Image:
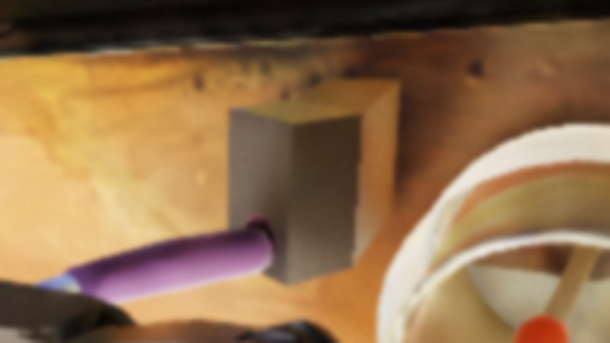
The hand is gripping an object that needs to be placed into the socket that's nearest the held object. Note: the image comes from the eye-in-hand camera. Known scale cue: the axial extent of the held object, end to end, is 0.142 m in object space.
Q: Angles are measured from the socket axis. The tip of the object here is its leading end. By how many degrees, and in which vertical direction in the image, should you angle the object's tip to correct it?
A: 3° up

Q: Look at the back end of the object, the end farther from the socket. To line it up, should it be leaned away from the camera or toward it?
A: Away

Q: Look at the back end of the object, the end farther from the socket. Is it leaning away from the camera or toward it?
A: Toward it

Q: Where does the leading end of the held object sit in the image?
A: (254, 250)

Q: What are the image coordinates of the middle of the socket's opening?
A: (259, 238)

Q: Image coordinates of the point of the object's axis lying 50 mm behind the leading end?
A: (121, 274)

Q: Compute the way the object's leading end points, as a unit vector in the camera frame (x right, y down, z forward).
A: [0.67, -0.08, 0.73]

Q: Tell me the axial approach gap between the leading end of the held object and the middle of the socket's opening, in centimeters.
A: 0.29 cm

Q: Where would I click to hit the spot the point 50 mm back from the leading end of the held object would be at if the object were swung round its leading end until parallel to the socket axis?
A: (91, 291)

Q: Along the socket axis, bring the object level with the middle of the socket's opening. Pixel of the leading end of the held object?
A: (262, 248)
